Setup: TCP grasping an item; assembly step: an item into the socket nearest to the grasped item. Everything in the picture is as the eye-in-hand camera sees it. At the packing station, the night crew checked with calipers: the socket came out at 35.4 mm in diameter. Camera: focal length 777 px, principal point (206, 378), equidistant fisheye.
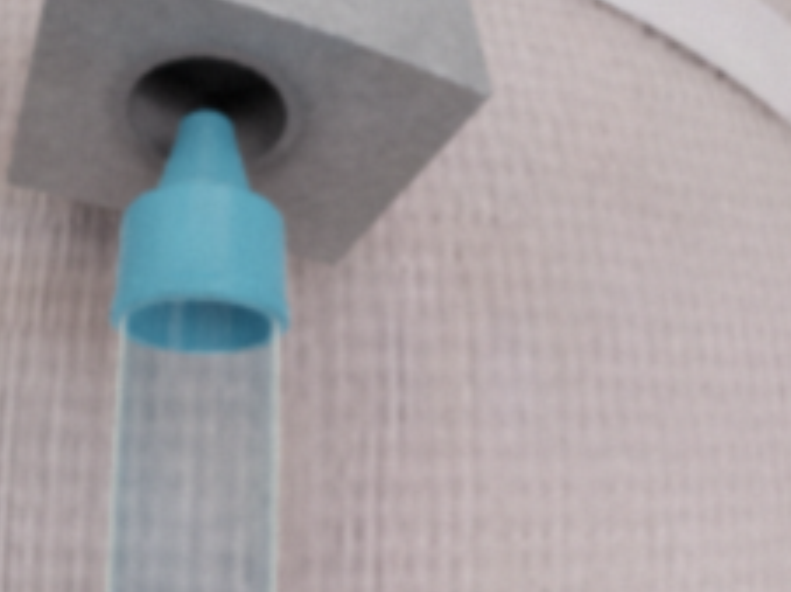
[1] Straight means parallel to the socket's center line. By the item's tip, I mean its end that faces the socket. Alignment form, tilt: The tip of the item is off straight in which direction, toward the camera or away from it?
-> The tip is off straight by 8° toward the camera.
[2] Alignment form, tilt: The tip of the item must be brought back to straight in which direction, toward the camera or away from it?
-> The tip must be brought back 8° away from the camera.
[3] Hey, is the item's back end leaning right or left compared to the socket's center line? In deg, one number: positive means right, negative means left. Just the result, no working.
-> +3
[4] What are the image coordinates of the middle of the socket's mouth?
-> (206, 116)
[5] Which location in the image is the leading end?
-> (206, 123)
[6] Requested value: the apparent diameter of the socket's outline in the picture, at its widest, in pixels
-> 161 px
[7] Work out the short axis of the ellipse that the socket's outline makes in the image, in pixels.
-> 110 px
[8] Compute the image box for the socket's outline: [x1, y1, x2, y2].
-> [126, 56, 286, 167]
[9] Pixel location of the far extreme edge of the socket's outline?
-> (201, 167)
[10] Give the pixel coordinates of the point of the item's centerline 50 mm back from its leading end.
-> (199, 338)
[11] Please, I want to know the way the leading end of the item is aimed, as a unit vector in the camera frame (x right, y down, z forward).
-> [0.03, -0.96, 0.28]
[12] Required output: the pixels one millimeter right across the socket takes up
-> 4.6
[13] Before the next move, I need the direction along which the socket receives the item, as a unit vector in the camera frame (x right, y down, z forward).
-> [0.07, -0.91, 0.42]
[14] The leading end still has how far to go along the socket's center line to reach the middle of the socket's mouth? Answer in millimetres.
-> 2 mm
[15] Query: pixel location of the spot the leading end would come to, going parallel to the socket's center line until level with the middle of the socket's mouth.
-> (207, 117)
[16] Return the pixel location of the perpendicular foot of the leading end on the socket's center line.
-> (205, 121)
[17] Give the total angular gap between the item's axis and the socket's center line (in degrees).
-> 9°
